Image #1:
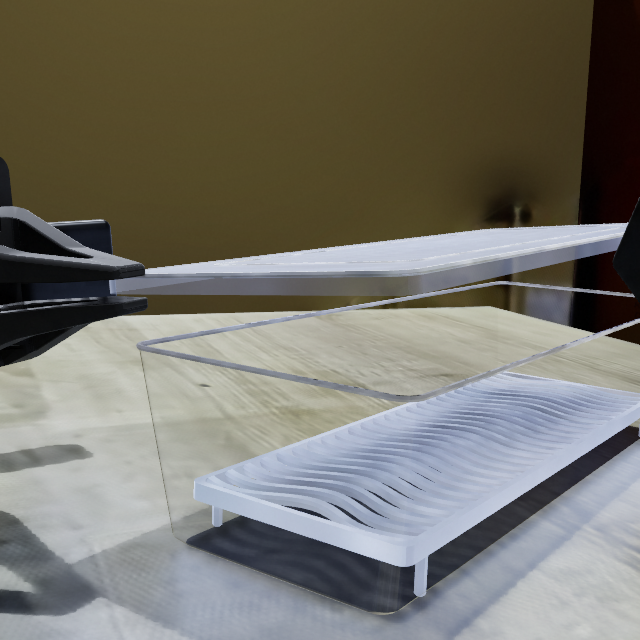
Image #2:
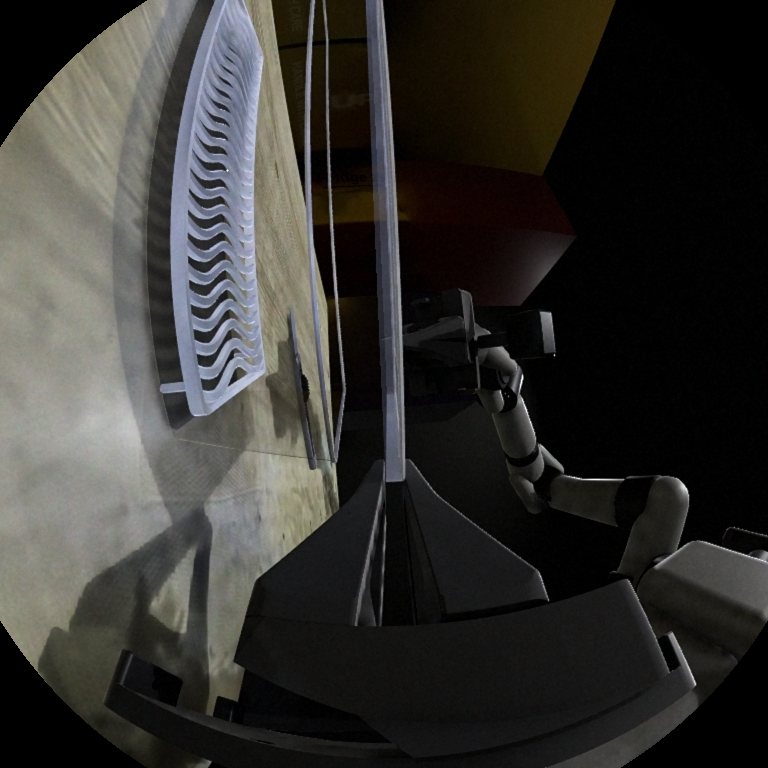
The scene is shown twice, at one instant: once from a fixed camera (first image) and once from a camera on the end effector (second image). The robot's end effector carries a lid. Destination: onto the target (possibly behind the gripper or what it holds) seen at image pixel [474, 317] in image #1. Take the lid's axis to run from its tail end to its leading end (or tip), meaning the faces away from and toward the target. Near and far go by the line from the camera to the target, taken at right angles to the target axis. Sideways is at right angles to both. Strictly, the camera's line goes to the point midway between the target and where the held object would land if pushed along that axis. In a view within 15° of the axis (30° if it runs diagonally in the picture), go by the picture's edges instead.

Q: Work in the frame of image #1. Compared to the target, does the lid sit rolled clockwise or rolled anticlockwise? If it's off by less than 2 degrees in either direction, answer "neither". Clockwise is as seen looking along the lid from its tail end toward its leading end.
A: neither

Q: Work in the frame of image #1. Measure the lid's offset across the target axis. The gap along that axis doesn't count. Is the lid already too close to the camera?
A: No

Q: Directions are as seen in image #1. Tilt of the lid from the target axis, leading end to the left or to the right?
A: right

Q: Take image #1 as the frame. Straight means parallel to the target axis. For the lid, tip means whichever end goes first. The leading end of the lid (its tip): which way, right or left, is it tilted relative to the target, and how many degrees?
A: Right, 5.6°

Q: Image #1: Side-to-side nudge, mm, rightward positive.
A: 4.3 mm

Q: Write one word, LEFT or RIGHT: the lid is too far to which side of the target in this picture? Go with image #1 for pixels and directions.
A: LEFT

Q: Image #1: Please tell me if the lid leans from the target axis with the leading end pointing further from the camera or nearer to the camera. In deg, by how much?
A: nearer, 1.1 degrees

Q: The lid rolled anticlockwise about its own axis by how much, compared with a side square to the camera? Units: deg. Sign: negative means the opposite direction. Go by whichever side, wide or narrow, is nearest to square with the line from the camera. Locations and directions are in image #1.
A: -26.3
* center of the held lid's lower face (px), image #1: [467, 256]
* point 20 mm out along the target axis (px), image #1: [477, 268]
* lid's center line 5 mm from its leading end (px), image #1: [467, 243]
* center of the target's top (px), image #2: [322, 137]
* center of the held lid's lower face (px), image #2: [374, 132]
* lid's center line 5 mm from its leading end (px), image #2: [384, 131]
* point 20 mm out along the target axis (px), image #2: [364, 134]
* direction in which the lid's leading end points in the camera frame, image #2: [-1.00, 0.04, 0.02]
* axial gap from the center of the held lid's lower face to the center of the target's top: 0.0246 m
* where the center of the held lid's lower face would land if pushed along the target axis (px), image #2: [321, 135]
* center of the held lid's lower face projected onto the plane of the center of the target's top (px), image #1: [463, 316]

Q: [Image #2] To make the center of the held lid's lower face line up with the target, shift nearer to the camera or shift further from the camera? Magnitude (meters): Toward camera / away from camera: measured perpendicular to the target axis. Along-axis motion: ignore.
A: further, 0.0042 m

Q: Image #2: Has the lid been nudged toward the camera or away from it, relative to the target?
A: Toward it
